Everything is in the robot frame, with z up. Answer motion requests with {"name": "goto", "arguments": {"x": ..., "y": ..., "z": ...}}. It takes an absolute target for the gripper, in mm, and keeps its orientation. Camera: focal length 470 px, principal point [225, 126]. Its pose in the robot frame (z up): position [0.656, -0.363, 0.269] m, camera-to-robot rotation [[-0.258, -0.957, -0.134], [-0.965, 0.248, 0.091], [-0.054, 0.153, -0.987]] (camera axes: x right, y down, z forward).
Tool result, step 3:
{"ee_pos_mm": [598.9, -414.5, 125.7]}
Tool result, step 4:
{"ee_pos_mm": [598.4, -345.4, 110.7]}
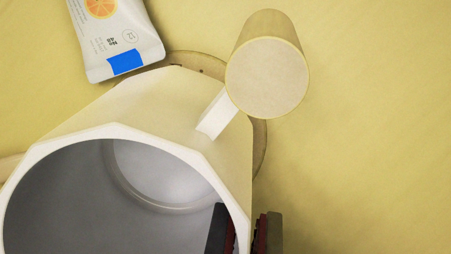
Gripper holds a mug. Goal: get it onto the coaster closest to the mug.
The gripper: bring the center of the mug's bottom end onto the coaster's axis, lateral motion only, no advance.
{"name": "goto", "arguments": {"x": 598.1, "y": -345.0, "z": 110.7}}
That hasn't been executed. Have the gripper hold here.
{"name": "goto", "arguments": {"x": 598.4, "y": -345.4, "z": 110.7}}
